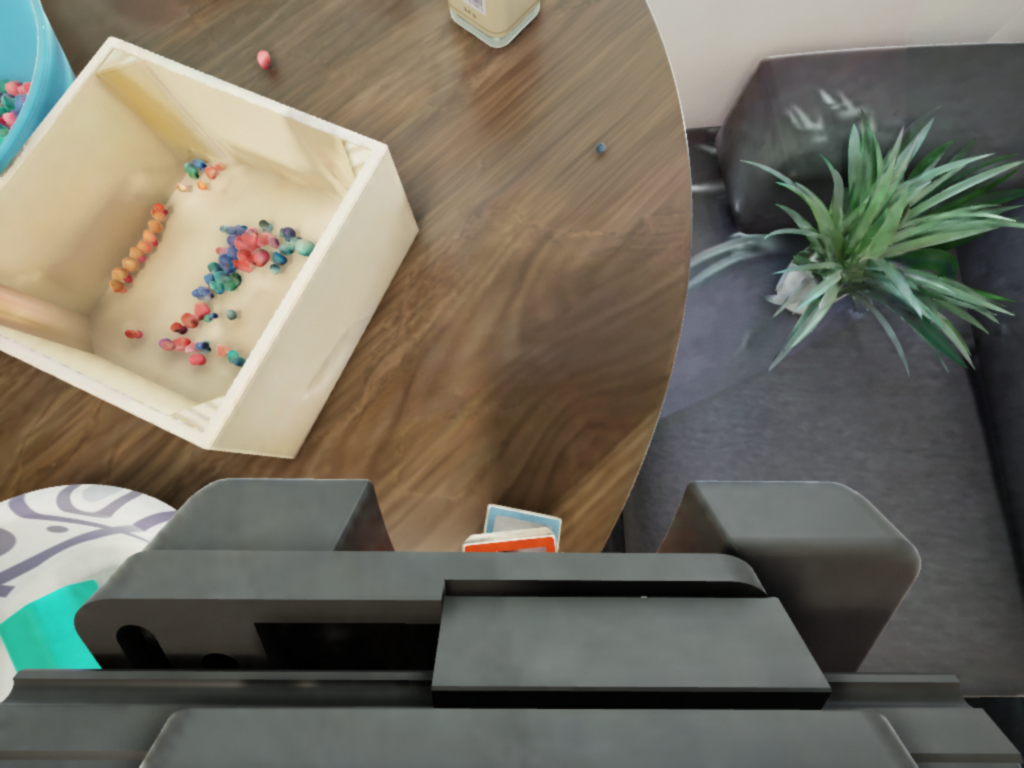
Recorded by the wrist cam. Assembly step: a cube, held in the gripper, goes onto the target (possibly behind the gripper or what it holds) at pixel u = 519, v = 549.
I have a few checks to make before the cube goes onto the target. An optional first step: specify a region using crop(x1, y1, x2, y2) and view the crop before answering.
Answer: crop(420, 450, 620, 650)
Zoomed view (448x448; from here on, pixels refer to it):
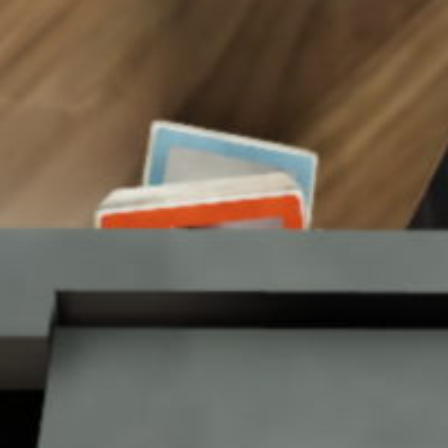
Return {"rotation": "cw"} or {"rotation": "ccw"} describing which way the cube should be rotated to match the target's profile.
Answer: {"rotation": "cw"}
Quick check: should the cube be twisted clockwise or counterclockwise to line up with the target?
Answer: clockwise
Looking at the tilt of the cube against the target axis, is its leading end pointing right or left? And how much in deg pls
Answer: Left, 1°
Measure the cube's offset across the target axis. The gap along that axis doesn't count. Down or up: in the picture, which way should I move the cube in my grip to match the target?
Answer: up
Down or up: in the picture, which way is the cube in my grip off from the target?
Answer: down
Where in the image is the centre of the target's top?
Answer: (223, 223)
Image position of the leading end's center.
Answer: (208, 275)
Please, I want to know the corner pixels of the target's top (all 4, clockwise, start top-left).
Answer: (156, 126), (318, 155), (293, 324), (126, 292)
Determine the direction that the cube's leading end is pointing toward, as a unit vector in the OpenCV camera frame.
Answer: [0.00, 0.19, 0.98]
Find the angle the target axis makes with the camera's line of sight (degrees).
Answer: 8°
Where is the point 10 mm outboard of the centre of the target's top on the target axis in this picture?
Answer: (224, 231)
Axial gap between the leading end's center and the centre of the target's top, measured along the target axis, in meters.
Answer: Unclear when looking along the axis: probably 0.0000 to 0.0170 m. A side view would help.
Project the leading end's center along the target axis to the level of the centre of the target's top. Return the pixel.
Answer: (208, 267)
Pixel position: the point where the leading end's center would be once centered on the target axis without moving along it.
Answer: (223, 229)
